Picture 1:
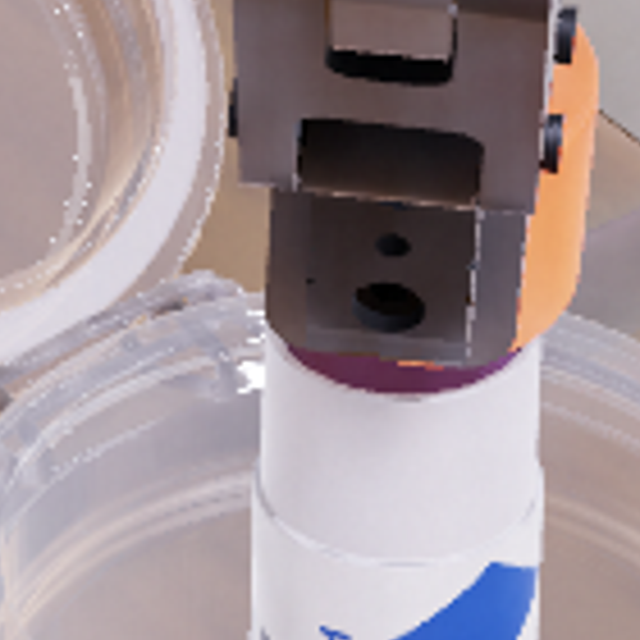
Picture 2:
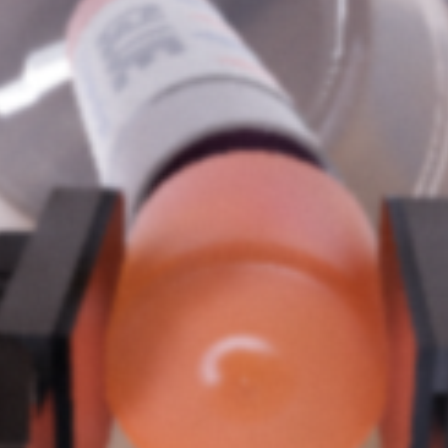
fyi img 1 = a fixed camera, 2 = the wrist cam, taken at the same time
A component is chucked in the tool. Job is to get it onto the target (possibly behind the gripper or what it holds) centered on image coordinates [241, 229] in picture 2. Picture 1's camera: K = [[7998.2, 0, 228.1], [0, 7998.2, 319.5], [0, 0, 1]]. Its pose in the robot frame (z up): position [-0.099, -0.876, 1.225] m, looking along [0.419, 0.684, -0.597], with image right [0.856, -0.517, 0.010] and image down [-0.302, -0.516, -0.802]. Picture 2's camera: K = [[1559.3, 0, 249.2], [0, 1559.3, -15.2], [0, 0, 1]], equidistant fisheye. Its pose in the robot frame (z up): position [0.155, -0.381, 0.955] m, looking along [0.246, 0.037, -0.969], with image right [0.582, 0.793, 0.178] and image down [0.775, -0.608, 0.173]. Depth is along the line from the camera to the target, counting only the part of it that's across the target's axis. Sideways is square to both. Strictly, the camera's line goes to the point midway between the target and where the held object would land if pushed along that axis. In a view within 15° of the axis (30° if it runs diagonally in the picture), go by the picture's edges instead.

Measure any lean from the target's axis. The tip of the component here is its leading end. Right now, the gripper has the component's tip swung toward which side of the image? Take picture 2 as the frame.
Right

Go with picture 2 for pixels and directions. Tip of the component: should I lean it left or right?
Left.

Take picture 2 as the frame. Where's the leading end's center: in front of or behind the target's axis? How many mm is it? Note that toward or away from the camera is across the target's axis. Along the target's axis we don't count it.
1.8 mm behind
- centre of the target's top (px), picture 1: [402, 316]
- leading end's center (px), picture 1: [428, 253]
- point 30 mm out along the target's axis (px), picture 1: [410, 42]
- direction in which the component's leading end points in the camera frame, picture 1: [-0.05, 0.66, 0.75]
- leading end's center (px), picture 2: [252, 270]
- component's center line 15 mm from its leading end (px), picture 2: [248, 332]
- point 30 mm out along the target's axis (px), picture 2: [298, 333]
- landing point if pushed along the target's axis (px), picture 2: [240, 247]
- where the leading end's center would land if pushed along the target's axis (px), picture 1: [425, 319]

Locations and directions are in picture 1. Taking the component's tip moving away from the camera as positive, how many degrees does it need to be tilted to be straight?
-12°

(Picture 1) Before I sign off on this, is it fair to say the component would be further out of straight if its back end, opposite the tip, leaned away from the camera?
No
